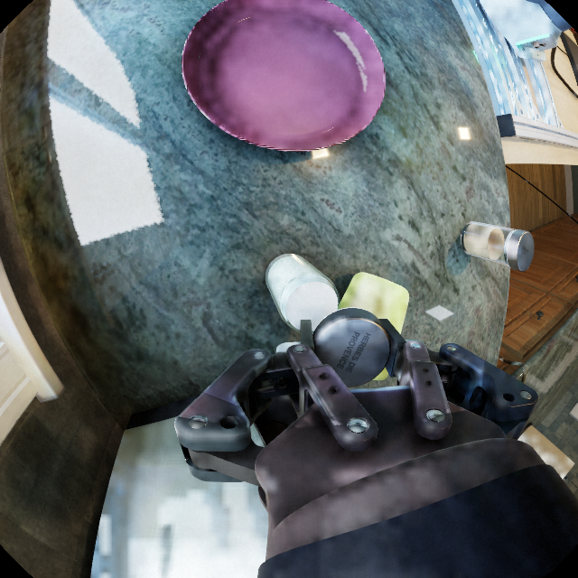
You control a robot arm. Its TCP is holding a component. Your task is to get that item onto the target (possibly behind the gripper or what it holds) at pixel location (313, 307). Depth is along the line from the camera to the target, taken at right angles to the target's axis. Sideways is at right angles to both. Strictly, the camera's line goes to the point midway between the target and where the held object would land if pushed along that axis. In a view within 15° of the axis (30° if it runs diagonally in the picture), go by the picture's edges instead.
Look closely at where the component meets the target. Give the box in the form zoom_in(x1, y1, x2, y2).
zoom_in(230, 240, 420, 430)
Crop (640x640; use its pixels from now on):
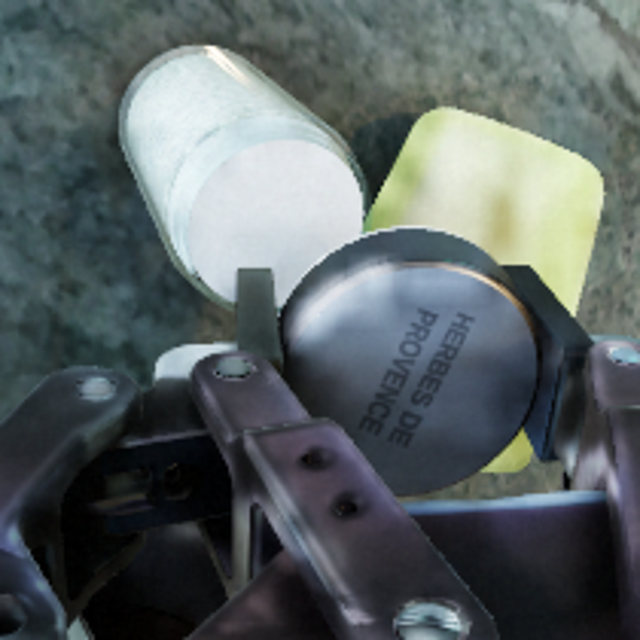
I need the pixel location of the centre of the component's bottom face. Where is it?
x=399, y=347
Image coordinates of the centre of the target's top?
x=279, y=228
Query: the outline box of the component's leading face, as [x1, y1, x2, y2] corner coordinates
[271, 225, 522, 454]
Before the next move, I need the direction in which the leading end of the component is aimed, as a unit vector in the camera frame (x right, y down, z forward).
[0.05, -0.27, 0.96]
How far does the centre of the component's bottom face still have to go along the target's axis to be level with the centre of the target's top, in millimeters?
34 mm
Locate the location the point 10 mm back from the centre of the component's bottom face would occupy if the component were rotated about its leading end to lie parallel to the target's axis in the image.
x=423, y=375
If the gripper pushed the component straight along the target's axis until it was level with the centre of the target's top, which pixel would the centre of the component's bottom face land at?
x=332, y=269
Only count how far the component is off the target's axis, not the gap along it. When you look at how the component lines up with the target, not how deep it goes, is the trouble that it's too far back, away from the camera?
Yes
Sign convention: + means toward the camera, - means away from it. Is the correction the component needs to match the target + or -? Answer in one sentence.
The correction is +.
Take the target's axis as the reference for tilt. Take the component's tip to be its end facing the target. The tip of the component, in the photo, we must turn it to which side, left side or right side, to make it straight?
left
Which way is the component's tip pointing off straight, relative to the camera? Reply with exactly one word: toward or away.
away
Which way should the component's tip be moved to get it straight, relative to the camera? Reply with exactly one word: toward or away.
toward
